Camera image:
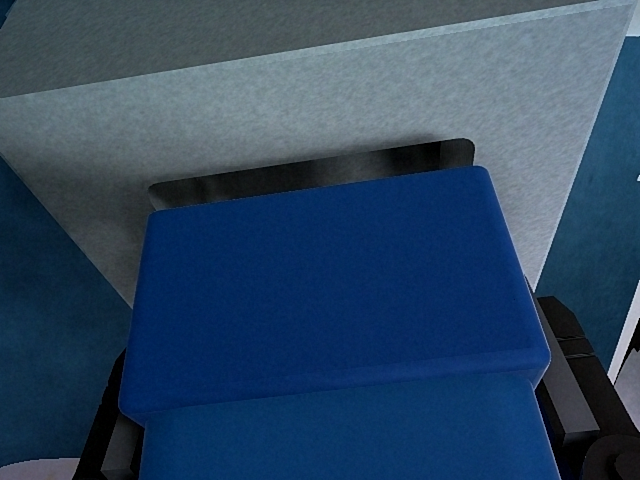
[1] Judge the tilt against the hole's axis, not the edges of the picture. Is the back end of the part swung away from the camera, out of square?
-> Yes
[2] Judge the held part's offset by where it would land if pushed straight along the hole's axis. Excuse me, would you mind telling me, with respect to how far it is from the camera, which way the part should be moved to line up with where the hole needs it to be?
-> Farther from the camera
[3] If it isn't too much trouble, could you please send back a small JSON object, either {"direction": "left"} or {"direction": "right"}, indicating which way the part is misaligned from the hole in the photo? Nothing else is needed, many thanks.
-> {"direction": "right"}
